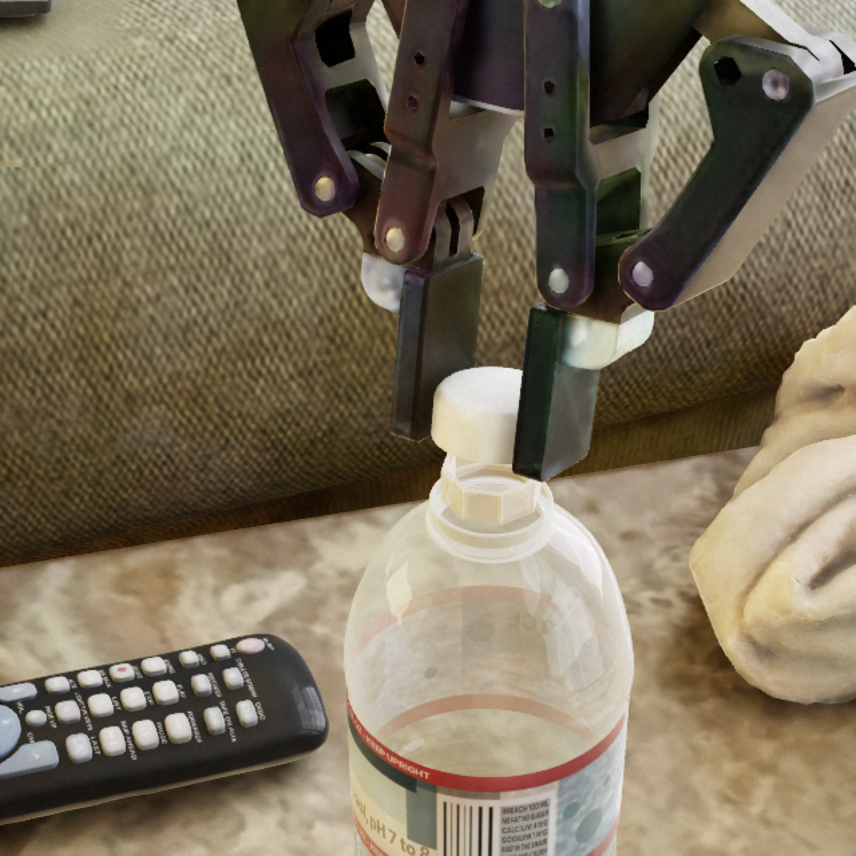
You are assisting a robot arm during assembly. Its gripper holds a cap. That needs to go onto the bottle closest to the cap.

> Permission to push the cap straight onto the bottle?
No. Tilt the cap's top 2° left and 11° toward the camera, pivoting on its leading end. Move the cap 2 mm toward the camera. Then slide it straight on.
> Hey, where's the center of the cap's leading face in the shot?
[494, 436]
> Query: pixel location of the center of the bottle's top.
[491, 465]
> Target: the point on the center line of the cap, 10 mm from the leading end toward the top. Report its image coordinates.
[497, 393]
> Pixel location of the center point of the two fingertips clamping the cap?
[489, 446]
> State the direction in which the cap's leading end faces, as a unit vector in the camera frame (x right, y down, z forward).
[-0.05, 0.90, 0.43]
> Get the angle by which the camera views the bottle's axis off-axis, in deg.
53°
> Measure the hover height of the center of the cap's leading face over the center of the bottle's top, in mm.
6 mm
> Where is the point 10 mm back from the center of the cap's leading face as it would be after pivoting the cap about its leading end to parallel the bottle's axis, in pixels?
[495, 398]
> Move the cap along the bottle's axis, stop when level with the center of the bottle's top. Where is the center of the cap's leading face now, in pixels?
[494, 458]
